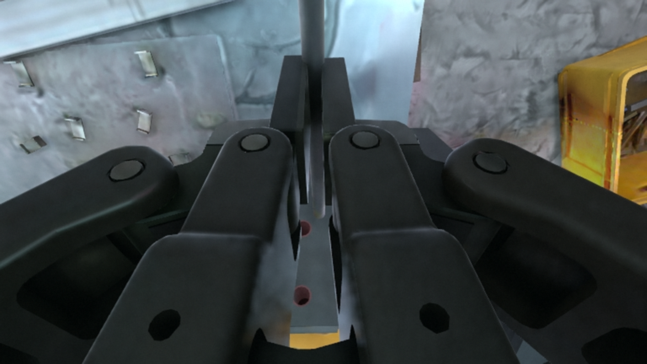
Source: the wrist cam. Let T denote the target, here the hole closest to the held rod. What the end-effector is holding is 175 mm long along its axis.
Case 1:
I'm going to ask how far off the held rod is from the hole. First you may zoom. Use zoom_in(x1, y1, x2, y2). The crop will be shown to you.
zoom_in(270, 170, 370, 270)
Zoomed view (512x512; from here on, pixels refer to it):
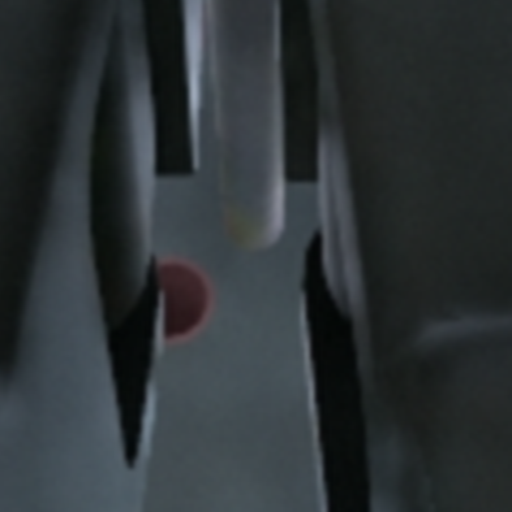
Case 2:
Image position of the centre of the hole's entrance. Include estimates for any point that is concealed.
(170, 299)
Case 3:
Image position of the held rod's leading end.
(253, 225)
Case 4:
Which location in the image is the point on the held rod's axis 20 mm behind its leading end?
(249, 123)
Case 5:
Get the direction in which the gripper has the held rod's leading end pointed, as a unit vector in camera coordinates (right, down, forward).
[0.01, 0.56, 0.83]
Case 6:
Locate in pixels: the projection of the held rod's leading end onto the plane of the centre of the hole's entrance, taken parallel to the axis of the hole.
(256, 272)
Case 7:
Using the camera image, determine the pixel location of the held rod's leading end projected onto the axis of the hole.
(162, 254)
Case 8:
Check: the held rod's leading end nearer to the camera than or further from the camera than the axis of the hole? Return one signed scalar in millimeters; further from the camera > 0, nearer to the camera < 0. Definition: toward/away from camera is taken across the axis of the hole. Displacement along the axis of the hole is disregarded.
2.0
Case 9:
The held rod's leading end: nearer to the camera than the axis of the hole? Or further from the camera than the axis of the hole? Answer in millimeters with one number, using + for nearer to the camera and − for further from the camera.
-2.0
